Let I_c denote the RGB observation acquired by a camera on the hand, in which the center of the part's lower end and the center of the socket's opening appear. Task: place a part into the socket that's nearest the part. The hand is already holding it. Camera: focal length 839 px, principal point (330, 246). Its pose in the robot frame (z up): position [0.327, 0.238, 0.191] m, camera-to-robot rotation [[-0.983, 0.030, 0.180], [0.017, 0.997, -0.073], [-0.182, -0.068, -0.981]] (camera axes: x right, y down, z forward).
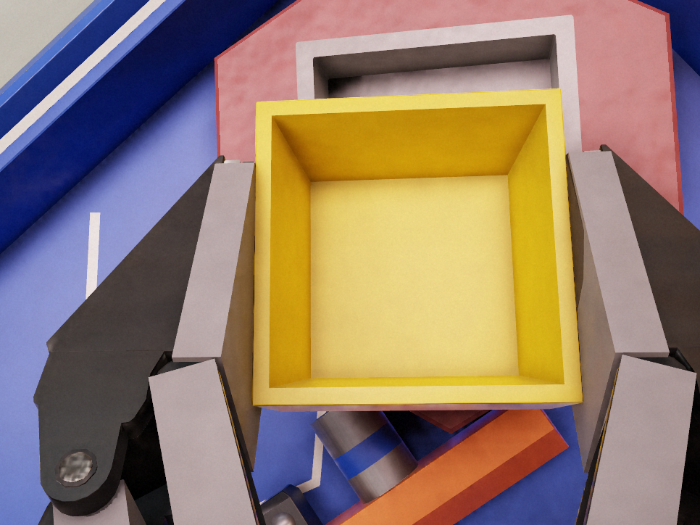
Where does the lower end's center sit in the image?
(410, 278)
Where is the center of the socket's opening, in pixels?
(437, 165)
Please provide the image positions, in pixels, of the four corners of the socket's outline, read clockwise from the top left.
(312, 57), (555, 33), (571, 282), (322, 293)
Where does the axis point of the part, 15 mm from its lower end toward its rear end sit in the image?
(410, 261)
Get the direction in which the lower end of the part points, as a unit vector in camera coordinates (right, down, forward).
[0.10, 0.22, 0.97]
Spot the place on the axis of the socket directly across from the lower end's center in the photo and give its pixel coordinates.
(432, 150)
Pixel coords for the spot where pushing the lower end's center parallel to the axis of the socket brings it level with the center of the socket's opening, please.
(418, 280)
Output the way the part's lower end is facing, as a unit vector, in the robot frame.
[0.09, 0.15, -0.98]
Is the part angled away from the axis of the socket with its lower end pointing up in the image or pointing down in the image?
down
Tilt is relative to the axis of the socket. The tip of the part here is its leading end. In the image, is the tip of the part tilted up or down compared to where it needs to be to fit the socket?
down
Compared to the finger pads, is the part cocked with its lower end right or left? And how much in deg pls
0°
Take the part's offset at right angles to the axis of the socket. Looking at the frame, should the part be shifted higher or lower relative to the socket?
Higher
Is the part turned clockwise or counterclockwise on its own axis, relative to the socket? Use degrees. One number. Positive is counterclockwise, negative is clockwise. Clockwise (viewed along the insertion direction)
-1
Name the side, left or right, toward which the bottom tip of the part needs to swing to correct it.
right
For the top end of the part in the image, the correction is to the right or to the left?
left
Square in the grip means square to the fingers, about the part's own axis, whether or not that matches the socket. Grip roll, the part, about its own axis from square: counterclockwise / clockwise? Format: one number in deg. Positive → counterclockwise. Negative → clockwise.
0
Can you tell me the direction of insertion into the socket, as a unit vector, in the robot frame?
[0.00, 0.00, -1.00]
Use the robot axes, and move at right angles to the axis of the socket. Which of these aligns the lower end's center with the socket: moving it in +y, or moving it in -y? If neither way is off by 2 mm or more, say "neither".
-y
